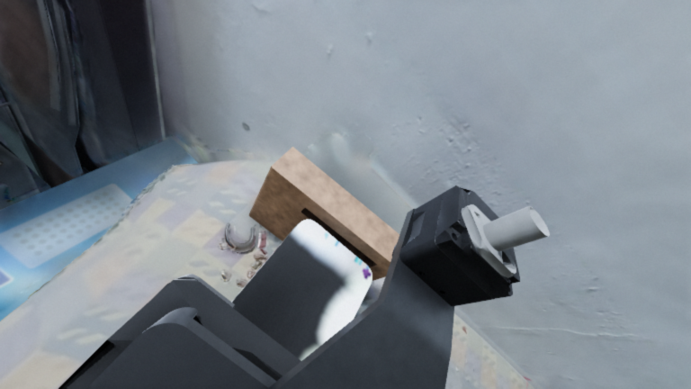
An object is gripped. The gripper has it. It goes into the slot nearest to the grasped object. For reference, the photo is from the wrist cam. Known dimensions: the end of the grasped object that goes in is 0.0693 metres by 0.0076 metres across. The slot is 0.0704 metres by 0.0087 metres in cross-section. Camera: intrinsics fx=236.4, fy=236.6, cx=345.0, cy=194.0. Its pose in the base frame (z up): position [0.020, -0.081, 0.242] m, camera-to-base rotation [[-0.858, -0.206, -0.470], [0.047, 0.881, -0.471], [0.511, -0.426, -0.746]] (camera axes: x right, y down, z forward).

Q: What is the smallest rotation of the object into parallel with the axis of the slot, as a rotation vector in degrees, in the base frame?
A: [6, -4, 2]
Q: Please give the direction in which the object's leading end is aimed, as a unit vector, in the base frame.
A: [-0.55, -0.82, 0.13]
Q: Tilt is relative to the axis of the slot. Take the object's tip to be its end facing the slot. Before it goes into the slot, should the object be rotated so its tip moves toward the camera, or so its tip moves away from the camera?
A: It should be rotated so its tip moves away from the camera.
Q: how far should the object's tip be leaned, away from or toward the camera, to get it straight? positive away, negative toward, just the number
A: +6.4°
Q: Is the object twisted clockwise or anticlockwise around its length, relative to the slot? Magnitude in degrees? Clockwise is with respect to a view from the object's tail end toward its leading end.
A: clockwise, 0.3°
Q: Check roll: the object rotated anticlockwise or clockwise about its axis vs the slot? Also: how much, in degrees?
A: clockwise, 0.3°
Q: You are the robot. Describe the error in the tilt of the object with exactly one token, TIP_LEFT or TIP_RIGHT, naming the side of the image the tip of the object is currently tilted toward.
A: TIP_RIGHT
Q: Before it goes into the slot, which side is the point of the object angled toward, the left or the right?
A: It's angled toward the right.
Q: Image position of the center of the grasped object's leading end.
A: [340, 244]
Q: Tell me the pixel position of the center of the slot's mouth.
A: [339, 238]
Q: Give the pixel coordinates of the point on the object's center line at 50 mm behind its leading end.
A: [300, 306]
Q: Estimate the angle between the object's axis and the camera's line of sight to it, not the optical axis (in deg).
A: 66.8°
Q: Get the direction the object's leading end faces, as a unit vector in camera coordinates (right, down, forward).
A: [0.50, -0.66, 0.55]
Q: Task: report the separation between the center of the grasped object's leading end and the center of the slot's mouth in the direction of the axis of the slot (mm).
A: 3.2 mm
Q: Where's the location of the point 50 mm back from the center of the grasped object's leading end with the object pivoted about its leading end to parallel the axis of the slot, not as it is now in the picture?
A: [305, 307]
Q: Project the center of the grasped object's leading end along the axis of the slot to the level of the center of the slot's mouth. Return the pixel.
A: [342, 241]
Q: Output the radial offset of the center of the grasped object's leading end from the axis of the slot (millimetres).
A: 3.6 mm
